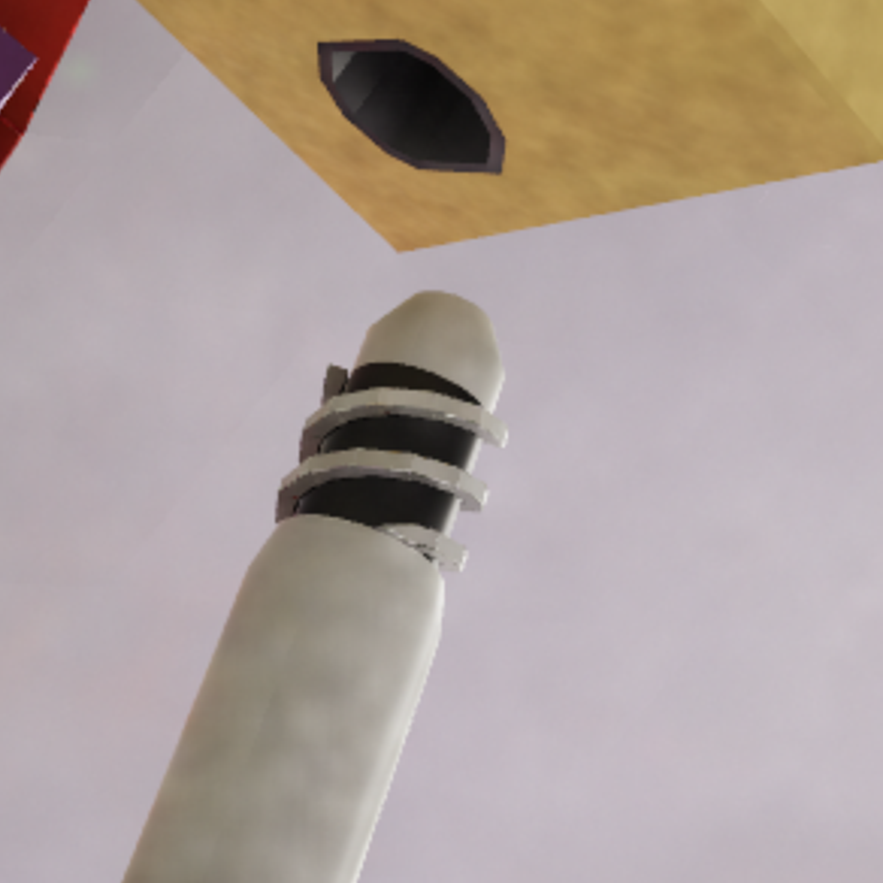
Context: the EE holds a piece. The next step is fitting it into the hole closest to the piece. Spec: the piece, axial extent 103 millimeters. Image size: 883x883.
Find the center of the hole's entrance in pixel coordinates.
(409, 108)
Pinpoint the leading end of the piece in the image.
(450, 313)
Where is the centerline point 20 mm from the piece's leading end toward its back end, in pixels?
(365, 544)
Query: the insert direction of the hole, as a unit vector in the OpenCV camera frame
[0.55, -0.79, 0.25]
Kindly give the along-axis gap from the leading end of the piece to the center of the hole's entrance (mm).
16 mm
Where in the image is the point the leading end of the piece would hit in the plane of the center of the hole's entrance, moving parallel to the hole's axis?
(558, 154)
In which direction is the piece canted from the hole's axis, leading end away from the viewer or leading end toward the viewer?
Away
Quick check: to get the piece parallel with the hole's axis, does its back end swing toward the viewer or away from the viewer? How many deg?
Away, 7 deg
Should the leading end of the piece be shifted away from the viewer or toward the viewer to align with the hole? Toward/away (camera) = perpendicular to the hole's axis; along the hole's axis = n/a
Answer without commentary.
Away
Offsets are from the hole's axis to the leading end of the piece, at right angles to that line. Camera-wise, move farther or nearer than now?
Farther
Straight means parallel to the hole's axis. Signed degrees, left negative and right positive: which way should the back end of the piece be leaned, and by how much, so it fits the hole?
-11°
